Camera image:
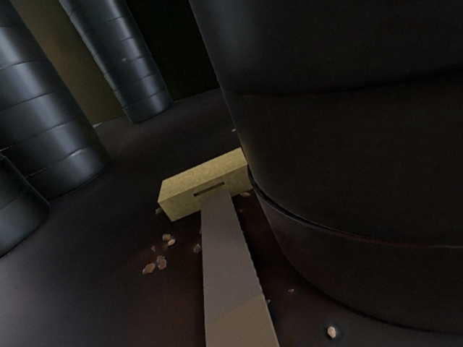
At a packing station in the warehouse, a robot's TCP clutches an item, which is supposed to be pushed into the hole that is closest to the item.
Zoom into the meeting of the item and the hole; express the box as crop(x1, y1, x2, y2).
crop(150, 160, 300, 310)
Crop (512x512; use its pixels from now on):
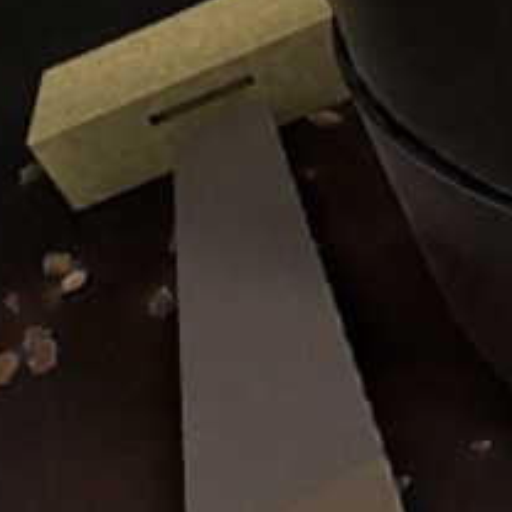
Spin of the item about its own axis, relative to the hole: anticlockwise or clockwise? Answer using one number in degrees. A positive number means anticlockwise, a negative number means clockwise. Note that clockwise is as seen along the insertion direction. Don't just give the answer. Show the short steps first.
Across its leading end, its midline runs from (183, 143) to (254, 98)
Matched to the hole, that would run from (180, 138) to (257, 103)
So it's rolled about 8° anticlockwise
So: 8
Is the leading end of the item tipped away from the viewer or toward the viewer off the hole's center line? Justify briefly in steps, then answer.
If it were straight, the item would be seen about 34° from end-on
It's seen about 27° from end-on
Its tail end leans 34 - 27 = 7° toward the viewer, so its leading end points away from the viewer
So: Away
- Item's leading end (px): (218, 121)
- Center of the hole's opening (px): (201, 100)
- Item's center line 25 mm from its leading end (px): (226, 168)
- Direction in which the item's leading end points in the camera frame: [-0.15, -0.36, 0.92]
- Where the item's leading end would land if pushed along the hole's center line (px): (217, 109)
